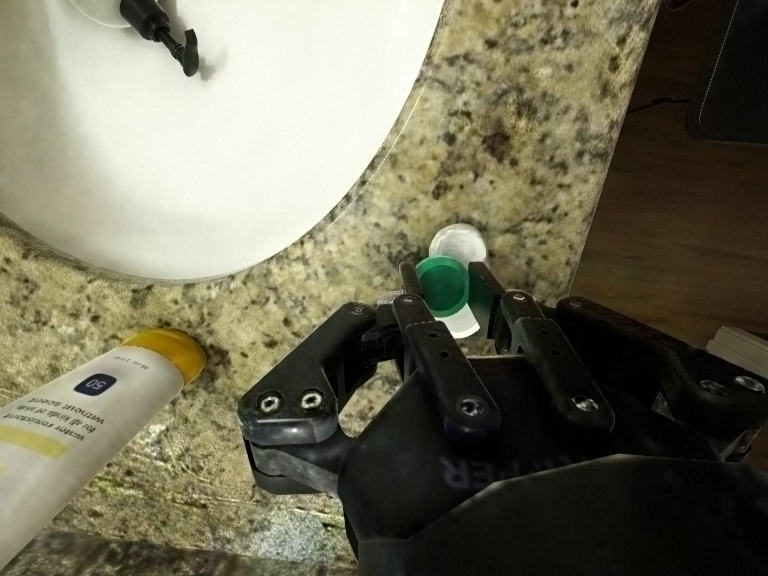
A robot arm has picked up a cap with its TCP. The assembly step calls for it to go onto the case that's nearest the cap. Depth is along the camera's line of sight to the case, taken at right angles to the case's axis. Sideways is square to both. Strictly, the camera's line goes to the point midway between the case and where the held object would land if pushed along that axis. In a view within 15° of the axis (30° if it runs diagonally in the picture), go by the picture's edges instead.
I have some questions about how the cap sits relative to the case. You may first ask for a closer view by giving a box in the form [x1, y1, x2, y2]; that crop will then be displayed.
[360, 200, 510, 350]
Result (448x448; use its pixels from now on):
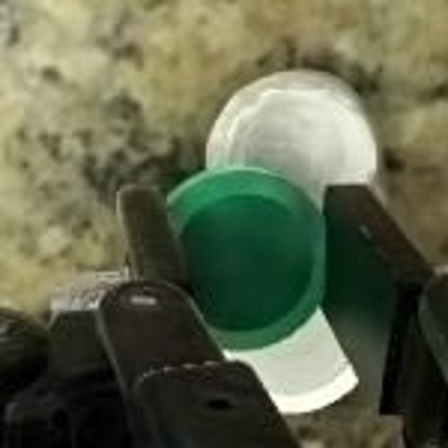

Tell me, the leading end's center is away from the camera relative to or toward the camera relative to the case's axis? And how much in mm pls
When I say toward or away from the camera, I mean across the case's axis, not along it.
6 mm away

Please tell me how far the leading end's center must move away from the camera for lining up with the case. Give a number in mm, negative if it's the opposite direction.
-6

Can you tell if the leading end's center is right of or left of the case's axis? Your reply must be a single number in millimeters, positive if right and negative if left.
-17

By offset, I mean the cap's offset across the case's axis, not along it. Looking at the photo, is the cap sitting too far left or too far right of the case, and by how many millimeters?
Too far left, 17 mm

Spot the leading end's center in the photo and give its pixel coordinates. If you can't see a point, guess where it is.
(232,253)

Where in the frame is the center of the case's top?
(300,164)

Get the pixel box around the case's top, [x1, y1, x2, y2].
[224, 88, 376, 235]

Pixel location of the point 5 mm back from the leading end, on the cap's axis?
(237,259)

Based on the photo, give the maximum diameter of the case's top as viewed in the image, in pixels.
154

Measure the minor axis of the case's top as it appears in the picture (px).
144

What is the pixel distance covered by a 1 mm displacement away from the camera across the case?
5.4

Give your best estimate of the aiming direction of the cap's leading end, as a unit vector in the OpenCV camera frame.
[-0.04, -0.21, 0.98]

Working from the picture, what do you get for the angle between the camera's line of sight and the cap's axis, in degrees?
16

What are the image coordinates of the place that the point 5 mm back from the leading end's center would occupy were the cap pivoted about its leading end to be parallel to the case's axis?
(235,262)

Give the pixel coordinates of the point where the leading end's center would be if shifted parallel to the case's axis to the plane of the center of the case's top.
(226,237)
